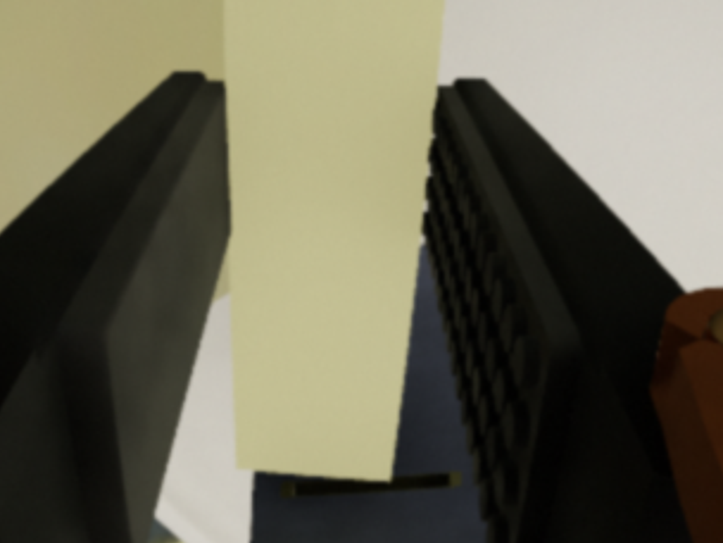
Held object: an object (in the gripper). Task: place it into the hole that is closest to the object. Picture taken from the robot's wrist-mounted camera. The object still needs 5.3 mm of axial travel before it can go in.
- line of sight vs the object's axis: 42°
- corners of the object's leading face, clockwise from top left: [237, 463], [390, 475], [390, 483], [236, 470]
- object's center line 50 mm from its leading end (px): [325, 205]

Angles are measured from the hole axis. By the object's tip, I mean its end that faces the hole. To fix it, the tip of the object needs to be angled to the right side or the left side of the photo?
It needs to be angled to the right side.

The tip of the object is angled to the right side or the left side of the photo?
It is angled to the left side.

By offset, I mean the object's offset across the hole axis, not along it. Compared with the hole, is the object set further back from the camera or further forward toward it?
Further forward

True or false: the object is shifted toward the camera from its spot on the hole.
True

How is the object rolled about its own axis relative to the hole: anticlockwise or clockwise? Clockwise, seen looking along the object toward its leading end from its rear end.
clockwise

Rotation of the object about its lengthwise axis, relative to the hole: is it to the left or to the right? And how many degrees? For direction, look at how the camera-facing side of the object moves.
left, 6°
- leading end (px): [313, 473]
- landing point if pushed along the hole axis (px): [315, 494]
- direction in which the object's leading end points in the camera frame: [-0.03, 0.84, 0.54]
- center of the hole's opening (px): [371, 485]
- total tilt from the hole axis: 5°
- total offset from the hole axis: 9 mm
